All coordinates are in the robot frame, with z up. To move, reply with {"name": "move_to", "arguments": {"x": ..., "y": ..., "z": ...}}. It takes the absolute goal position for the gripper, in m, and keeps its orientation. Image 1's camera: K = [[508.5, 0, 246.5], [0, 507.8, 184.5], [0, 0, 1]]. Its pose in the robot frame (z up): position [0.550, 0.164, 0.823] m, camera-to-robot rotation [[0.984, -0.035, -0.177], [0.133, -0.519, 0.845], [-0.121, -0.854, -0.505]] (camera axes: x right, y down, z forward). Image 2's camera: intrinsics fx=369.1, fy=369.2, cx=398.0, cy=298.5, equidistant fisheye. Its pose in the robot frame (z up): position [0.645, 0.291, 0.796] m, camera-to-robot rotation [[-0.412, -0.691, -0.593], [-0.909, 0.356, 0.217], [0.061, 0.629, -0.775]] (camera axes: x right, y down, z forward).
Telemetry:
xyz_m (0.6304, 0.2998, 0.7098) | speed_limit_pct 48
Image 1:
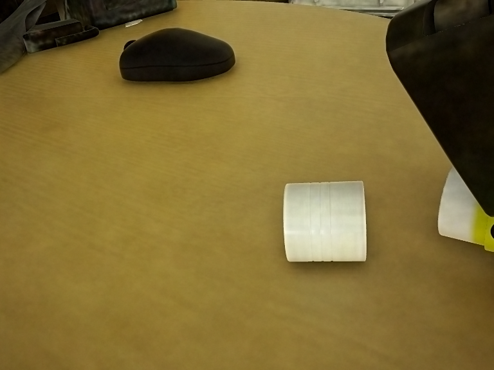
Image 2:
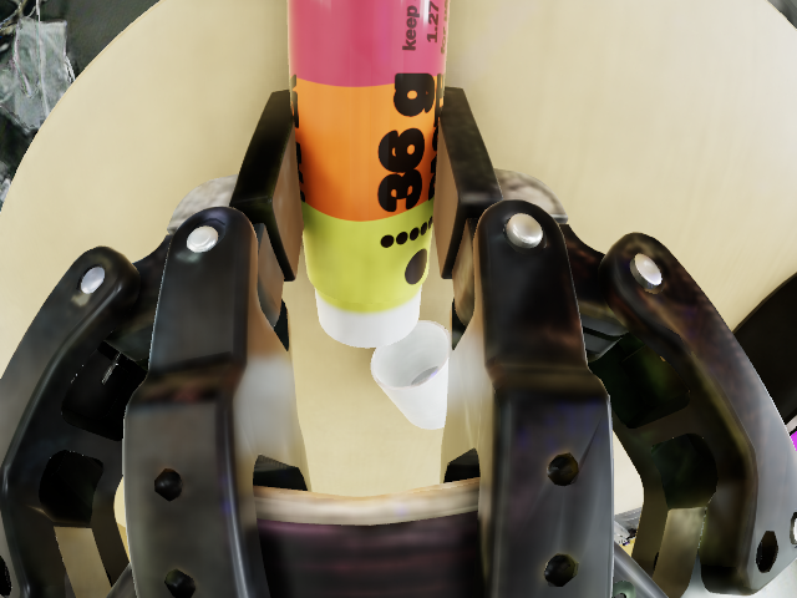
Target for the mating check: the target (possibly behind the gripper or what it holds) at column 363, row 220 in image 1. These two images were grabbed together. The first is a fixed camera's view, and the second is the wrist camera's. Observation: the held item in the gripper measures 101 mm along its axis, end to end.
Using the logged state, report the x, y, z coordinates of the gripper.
(0.6304, 0.2998, 0.7098)
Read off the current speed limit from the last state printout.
48%
